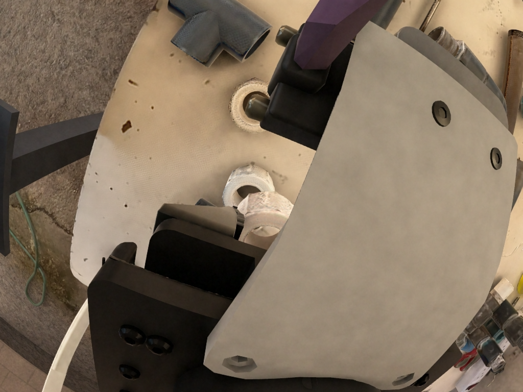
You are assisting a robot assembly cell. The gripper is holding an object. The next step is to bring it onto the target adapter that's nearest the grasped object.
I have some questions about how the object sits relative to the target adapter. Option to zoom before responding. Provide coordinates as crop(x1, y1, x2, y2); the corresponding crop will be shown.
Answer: crop(210, 140, 360, 290)
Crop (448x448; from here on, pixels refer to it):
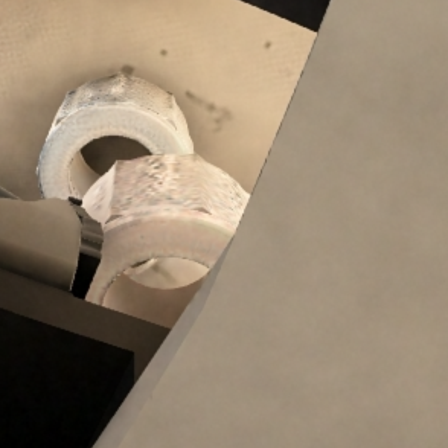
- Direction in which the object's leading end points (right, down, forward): [0.00, -0.40, 0.92]
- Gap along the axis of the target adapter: 35.9 mm
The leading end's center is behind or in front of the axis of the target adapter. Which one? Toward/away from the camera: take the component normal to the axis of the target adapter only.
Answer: In front
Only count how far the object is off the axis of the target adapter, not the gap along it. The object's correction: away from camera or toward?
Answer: Away from the camera.
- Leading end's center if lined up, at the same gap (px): x=105, y=247
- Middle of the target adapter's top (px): x=114, y=179
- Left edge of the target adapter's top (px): x=36, y=174
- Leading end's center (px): x=165, y=240
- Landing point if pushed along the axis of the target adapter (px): x=164, y=172
